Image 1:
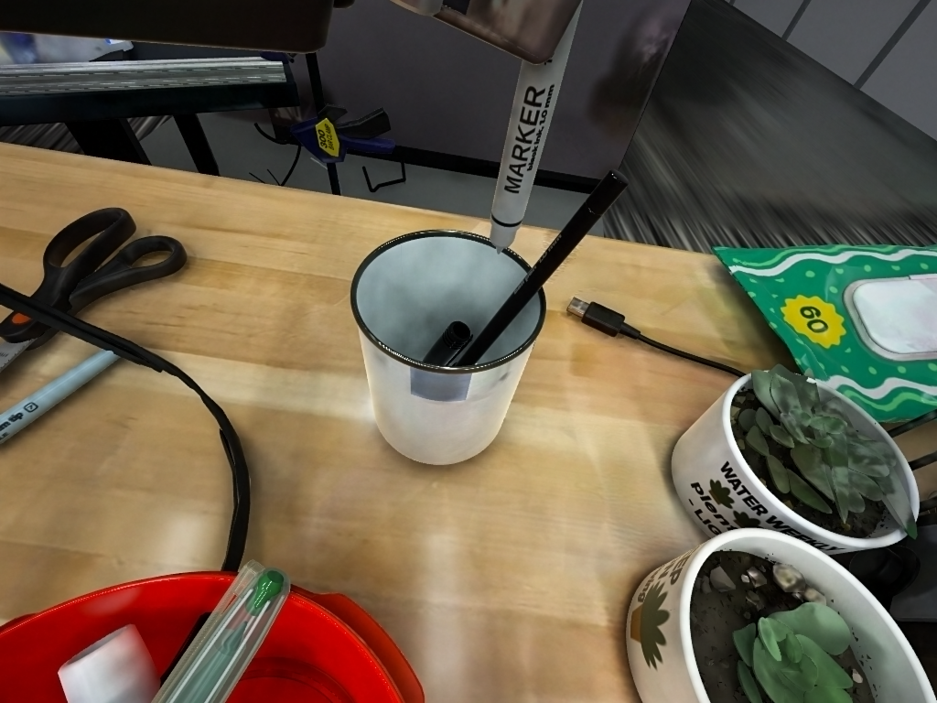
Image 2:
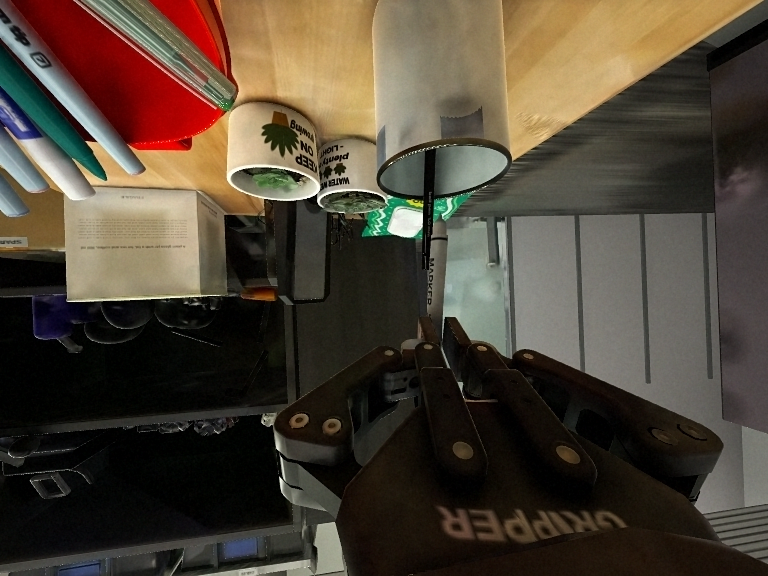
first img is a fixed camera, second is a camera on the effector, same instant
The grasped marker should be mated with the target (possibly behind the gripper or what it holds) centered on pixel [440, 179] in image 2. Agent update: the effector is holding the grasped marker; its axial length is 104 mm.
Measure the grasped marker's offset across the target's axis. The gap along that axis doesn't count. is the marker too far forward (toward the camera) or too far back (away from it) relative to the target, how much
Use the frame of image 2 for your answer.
too far back, 17.0 mm
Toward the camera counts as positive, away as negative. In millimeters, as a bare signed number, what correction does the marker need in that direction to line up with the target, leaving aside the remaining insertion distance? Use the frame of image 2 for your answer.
17.0
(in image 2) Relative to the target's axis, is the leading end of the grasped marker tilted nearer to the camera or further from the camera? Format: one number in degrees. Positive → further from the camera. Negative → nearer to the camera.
2
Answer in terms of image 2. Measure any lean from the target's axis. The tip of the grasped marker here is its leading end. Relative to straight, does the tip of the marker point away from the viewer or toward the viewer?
away
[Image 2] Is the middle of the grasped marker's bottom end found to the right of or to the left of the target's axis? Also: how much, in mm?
left, 1.3 mm
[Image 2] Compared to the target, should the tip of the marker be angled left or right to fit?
Left.
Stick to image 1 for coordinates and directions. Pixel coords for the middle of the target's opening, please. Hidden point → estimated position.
(451, 289)
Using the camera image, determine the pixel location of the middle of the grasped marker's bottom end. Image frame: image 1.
(498, 253)
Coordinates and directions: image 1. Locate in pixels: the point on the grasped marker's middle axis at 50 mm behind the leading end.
(531, 114)
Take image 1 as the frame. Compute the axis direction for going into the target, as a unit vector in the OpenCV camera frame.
[-0.10, 0.59, 0.80]
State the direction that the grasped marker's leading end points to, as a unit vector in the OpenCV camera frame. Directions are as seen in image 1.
[-0.11, 0.51, 0.85]
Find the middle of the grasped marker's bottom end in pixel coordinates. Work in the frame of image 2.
(440, 212)
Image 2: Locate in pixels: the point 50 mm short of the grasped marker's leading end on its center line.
(436, 290)
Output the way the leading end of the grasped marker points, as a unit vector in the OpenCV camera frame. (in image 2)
[0.05, -1.00, 0.02]
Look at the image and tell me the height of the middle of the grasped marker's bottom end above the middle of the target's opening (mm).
14.5 mm
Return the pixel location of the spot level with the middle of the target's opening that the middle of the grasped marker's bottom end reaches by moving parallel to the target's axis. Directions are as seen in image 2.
(439, 189)
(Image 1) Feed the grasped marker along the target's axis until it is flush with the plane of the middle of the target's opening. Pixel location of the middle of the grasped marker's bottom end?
(492, 282)
